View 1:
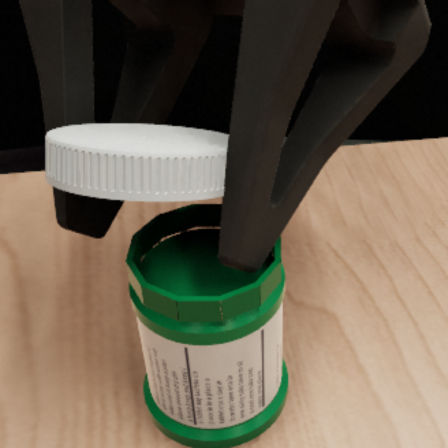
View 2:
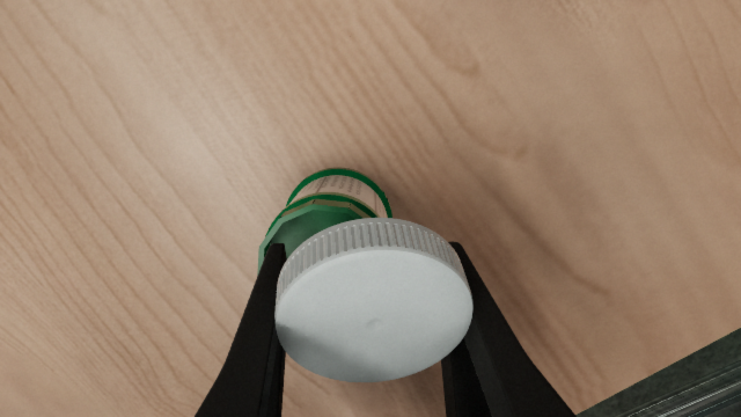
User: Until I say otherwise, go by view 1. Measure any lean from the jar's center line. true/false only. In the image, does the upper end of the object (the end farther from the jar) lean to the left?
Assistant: false

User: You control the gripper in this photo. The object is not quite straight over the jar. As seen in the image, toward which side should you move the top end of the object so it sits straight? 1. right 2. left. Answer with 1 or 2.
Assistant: 2

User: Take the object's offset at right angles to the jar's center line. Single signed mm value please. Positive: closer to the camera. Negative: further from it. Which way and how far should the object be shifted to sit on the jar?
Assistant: 5.7

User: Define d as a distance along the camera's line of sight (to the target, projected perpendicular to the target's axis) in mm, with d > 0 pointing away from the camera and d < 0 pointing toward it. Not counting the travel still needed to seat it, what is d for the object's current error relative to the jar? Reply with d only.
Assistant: 5.7

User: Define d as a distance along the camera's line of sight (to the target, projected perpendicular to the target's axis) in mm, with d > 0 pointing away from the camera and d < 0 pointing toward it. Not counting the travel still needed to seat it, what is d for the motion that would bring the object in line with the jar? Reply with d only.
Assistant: -5.7

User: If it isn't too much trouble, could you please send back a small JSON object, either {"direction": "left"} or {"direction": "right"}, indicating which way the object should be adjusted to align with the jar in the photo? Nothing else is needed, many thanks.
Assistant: {"direction": "right"}

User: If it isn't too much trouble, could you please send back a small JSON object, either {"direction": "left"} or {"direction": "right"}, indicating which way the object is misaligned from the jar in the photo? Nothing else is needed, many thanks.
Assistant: {"direction": "left"}

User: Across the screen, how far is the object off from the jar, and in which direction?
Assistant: 10.8 mm to the left

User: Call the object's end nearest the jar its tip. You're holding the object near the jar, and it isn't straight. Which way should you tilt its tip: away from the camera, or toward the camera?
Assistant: away

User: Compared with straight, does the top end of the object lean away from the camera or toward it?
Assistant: away
